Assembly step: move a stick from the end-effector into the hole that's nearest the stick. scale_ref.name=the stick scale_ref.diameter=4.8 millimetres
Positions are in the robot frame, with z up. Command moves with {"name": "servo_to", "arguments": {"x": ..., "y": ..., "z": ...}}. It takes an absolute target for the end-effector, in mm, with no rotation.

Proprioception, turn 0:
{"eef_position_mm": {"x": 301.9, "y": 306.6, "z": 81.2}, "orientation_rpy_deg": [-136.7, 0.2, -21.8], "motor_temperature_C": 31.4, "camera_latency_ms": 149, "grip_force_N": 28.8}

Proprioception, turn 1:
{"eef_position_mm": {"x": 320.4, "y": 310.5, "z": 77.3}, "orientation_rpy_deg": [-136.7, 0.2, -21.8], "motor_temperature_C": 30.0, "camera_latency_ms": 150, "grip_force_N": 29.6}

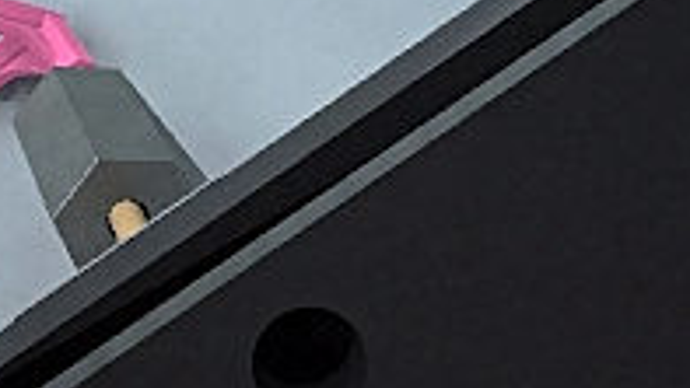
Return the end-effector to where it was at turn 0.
{"name": "servo_to", "arguments": {"x": 301.9, "y": 306.6, "z": 81.2}}
